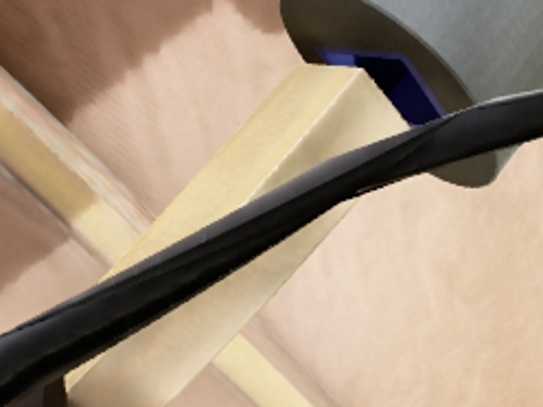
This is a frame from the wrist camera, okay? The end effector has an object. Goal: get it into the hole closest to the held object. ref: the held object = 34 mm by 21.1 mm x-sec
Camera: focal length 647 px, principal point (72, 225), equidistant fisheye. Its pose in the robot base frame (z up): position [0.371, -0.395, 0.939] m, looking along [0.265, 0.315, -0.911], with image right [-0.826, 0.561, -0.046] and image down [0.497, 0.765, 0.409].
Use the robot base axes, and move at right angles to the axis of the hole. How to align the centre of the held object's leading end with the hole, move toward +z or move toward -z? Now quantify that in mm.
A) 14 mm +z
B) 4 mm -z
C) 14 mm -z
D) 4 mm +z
D
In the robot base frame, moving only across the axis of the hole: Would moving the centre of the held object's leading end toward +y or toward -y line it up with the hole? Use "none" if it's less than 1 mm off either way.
+y
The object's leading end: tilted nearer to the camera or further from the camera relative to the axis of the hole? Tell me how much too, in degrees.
1° nearer
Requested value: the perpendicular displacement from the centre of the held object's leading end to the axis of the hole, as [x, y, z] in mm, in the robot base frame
[-1.7, 3.2, 4.3]
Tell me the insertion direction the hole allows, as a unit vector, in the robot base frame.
[-0.95, -0.21, -0.22]
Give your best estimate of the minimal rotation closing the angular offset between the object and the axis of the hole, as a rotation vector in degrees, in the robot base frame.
[0, 0, -1]
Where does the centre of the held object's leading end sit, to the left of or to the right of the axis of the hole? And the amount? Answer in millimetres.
5 mm left
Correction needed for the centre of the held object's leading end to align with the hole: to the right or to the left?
right
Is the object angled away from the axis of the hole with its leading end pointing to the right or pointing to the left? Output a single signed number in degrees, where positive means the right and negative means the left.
-1
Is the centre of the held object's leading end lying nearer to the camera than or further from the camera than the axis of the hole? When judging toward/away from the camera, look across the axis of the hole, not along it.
further
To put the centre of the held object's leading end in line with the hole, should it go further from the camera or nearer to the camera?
nearer
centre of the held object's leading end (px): (352, 94)
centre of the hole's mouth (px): (384, 90)
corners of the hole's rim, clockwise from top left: (321, 52), (401, 59), (452, 134), (369, 113)
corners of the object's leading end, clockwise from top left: (296, 62), (362, 66), (415, 133), (344, 116)
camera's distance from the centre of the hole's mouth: 16.4 cm
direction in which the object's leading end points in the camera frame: [0.67, -0.74, -0.12]
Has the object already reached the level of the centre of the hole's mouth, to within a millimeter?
no
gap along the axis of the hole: 6 mm
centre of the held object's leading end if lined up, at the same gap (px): (370, 106)
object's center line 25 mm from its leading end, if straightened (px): (287, 167)
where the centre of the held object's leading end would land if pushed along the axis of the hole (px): (366, 78)
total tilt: 1°
